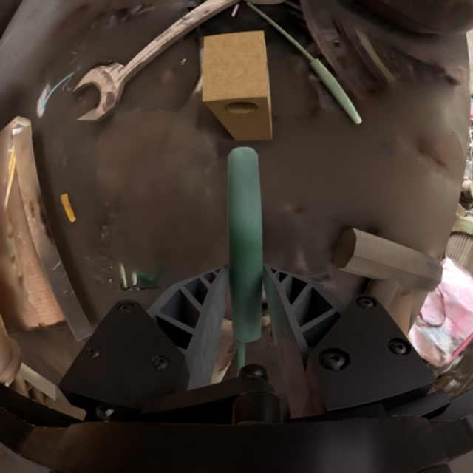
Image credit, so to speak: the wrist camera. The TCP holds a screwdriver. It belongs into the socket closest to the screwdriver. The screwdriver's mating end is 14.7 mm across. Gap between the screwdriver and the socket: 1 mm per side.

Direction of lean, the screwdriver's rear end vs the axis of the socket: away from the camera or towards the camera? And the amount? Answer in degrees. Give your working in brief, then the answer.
Leading end at [242, 148]
50 mm back along its center line: [244, 253]
If it were straight, that would be at [243, 251]
The difference has a component of 3.1 px towards the camera
At about 0.5 px/mm, that's 3.1 / 0.5 = 6.2 mm
Its rear end leans asin(6.2 / 50) = 7° that way, so its leading end points away from the camera
Answer: 7 deg towards
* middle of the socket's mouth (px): [241, 107]
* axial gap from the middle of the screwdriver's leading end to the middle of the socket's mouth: 20.6 mm
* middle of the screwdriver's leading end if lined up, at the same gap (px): [241, 148]
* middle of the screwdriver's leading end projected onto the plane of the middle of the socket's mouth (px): [241, 108]
